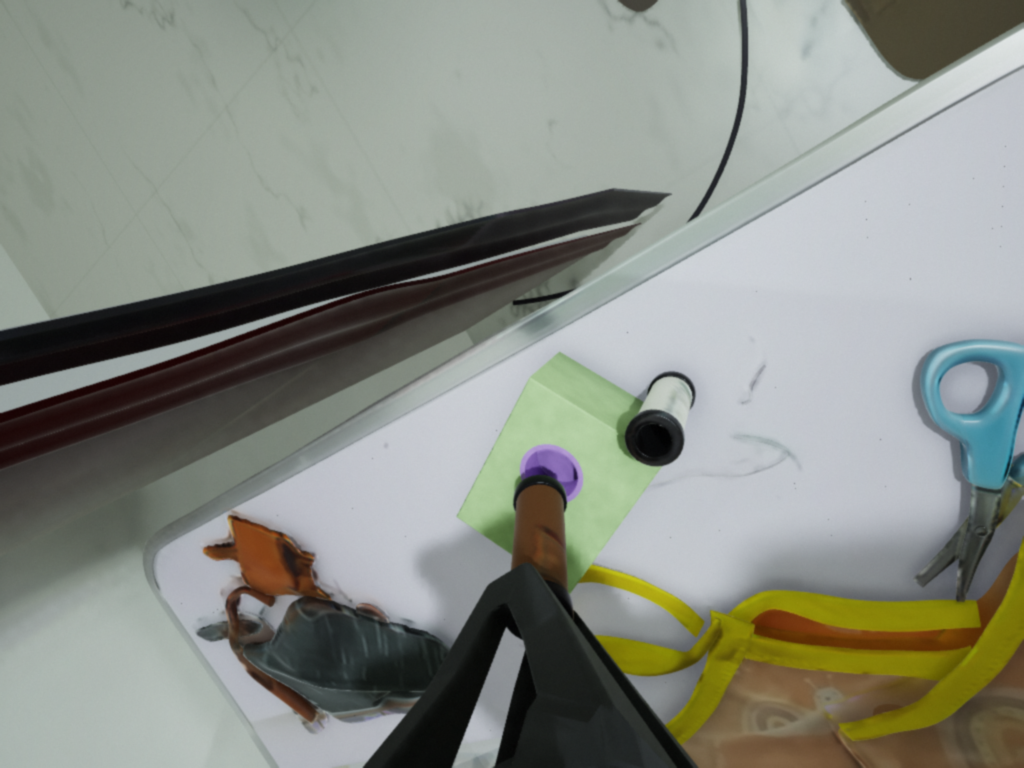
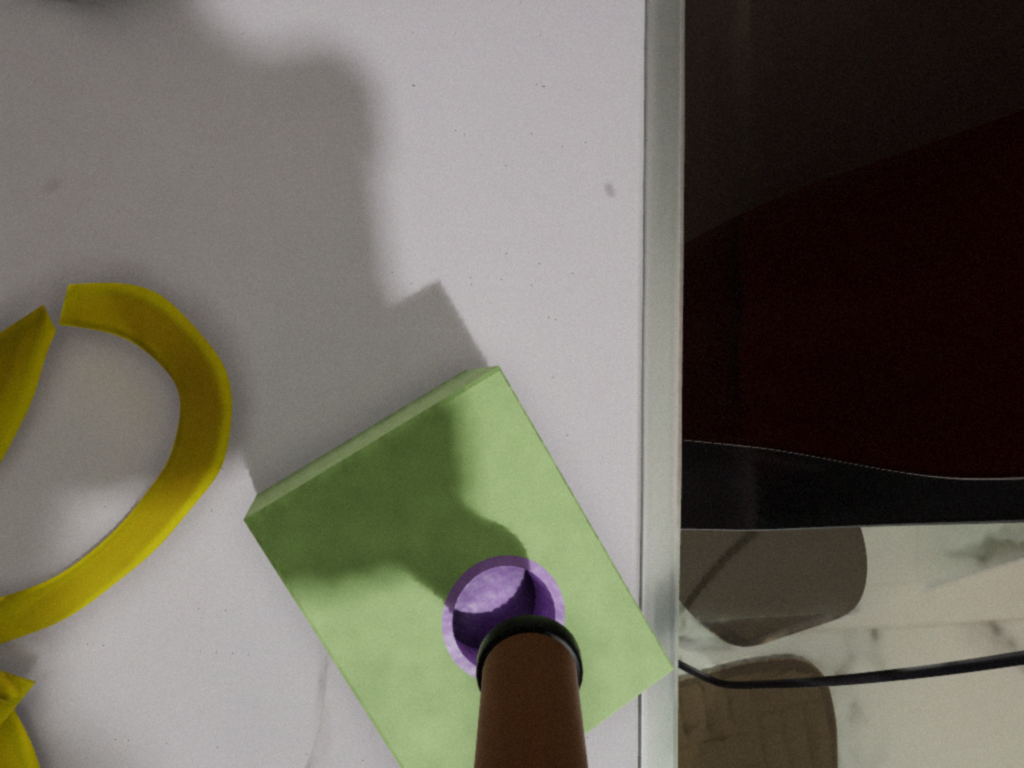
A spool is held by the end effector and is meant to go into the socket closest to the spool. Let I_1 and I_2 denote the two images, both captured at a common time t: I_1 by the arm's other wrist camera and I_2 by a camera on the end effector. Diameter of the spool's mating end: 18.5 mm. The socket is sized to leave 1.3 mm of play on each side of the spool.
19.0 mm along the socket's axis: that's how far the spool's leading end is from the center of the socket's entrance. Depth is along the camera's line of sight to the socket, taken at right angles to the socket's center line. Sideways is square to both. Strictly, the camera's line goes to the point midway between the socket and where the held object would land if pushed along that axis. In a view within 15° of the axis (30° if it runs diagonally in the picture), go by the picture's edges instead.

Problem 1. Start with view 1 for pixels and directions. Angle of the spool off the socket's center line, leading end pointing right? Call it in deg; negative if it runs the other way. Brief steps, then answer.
Leading end at (539, 496)
30 mm back along its center line: (540, 553)
If it were straight, that would be at (508, 544)
The difference has a component of 31.8 px right
At about 3.36 px/mm, that's 31.8 / 3.36 = 9.5 mm
Its back end leans asin(9.5 / 30) = 18° that way, so its leading end points left
Answer: -18
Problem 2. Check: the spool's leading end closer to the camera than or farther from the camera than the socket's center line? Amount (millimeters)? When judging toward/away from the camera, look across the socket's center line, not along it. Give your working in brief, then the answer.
View 1: leading end at (539, 496), socket at (550, 474)
View 2: leading end at (529, 660), socket at (504, 619)
Let g be the gap along the axis, d the offset away from view 1's camera, and s the offset to the right in view 1
s ≈ 1.1 mm
In view 1 it looks 8.5 mm out along the axis: 0.53 g + 0.85 d = 8.5
In view 2 it looks 8.2 mm out along the axis: 0.35 g - 0.92 d - 0.18 s = 8.2
Solving: g = 19.1 mm, d = -1.9 mm
Answer: 1.9 mm closer
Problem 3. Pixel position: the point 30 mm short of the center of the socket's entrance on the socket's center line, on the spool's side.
(524, 514)
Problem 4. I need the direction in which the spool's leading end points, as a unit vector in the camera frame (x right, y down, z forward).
[0.04, -0.38, 0.92]
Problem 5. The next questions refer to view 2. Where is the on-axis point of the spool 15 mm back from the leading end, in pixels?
(531, 712)
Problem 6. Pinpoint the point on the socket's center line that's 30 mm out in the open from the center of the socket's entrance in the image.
(546, 668)
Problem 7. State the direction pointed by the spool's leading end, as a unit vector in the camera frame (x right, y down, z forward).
[0.00, -0.23, 0.97]
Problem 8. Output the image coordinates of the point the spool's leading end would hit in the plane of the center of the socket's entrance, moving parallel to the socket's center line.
(504, 630)
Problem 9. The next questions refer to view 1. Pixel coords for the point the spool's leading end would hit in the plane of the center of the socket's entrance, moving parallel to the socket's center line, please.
(555, 472)
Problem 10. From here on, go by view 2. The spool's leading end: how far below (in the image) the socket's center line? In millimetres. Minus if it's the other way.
+2.2
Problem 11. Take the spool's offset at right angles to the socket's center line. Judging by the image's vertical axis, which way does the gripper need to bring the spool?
Up
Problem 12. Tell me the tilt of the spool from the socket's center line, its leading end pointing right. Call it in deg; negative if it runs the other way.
+13
